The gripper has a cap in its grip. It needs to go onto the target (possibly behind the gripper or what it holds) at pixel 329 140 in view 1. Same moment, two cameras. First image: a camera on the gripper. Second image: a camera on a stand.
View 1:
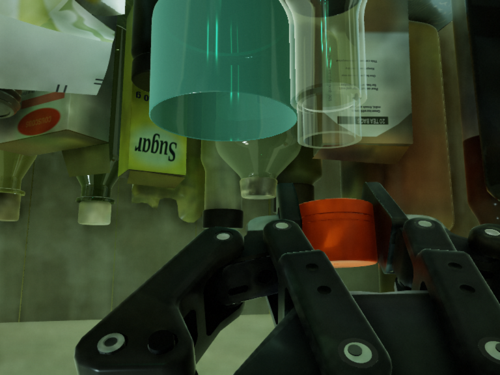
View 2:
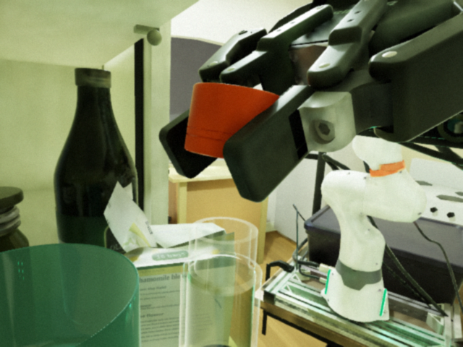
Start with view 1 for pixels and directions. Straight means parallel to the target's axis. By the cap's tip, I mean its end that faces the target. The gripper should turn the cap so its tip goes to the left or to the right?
So the tip goes to the right.

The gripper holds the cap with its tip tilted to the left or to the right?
The tip is tilted to the left.

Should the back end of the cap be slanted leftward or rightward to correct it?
It should be slanted leftward.

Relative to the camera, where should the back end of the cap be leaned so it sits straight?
Away from the camera

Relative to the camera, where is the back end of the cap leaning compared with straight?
Toward the camera

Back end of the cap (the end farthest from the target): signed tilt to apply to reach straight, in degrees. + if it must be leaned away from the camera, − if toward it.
7.0°
